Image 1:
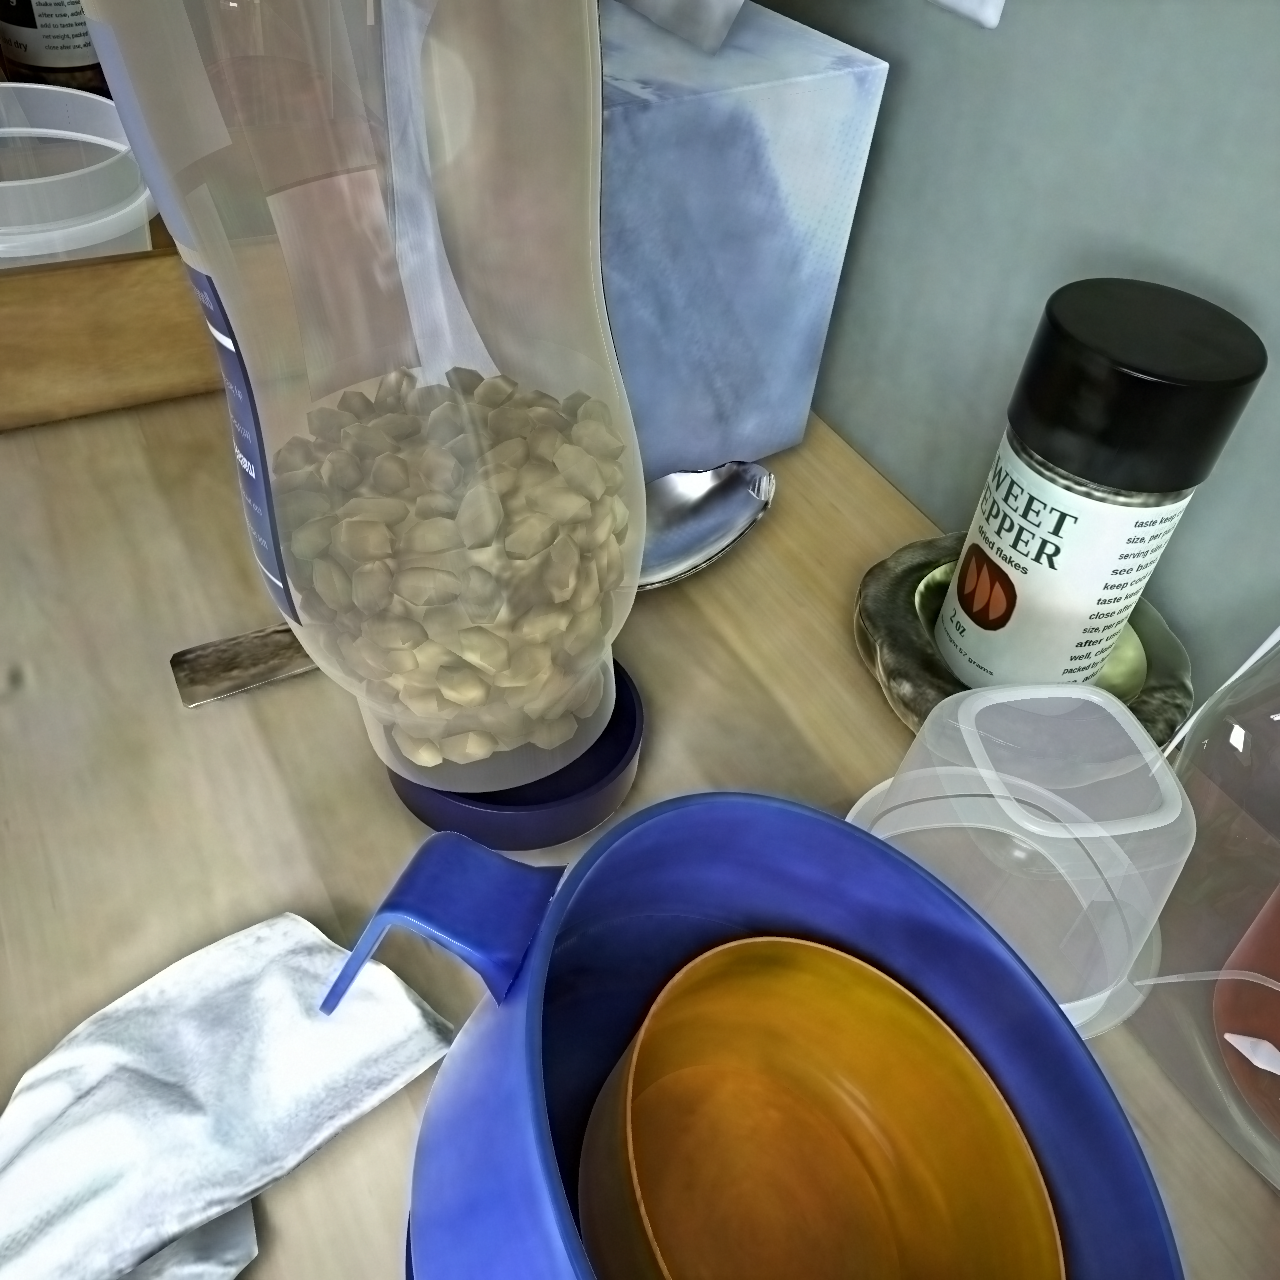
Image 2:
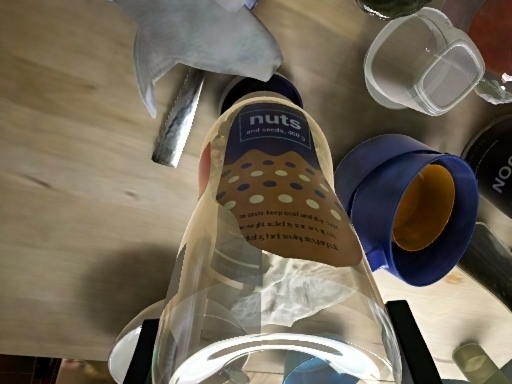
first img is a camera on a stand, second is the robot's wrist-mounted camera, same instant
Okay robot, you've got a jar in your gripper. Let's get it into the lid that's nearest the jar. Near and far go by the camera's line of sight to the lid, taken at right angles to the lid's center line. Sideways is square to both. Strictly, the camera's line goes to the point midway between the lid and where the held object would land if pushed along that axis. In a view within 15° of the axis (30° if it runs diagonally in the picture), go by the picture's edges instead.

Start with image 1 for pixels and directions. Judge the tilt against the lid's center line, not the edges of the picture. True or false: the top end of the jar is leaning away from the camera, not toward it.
True
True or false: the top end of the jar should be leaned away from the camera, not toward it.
False
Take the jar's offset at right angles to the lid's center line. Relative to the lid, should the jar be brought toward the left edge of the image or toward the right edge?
It should be brought toward the right edge.
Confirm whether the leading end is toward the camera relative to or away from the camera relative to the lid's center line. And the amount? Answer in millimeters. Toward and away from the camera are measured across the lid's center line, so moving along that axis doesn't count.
toward, 5.2 mm
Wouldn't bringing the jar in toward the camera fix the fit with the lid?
No
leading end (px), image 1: [492, 702]
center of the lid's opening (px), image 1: [515, 709]
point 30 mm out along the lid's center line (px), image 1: [519, 622]
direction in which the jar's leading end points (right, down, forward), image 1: [0.06, 0.78, 0.62]
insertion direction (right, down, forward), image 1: [-0.10, 0.72, 0.69]
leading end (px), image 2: [263, 129]
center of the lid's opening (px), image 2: [262, 116]
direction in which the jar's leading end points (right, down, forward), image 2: [0.00, -0.56, 0.83]
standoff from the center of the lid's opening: 7.6 mm
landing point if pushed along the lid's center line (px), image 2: [261, 125]
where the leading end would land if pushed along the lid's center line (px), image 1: [491, 723]
